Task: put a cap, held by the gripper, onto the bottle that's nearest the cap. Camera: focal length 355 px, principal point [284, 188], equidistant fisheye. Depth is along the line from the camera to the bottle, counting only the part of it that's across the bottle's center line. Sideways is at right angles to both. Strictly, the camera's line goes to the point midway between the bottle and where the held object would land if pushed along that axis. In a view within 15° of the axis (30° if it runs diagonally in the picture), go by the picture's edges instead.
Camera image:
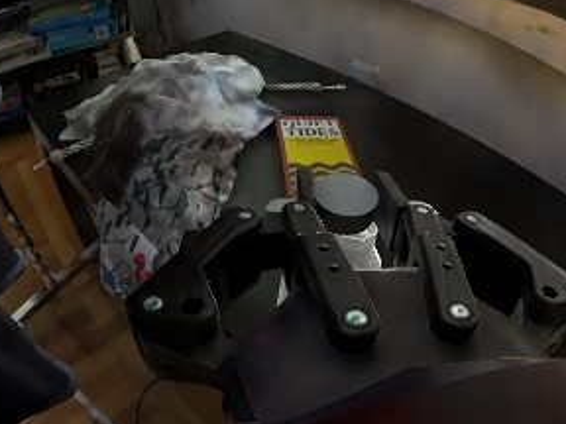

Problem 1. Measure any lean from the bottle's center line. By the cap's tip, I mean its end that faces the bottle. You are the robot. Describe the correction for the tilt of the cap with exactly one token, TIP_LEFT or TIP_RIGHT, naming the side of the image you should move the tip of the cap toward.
TIP_LEFT
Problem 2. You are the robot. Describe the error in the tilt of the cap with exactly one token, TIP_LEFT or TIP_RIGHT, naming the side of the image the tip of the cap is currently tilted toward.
TIP_RIGHT
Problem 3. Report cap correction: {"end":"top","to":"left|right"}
{"end":"top","to":"right"}
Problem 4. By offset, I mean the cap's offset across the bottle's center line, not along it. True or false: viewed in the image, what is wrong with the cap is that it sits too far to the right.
False
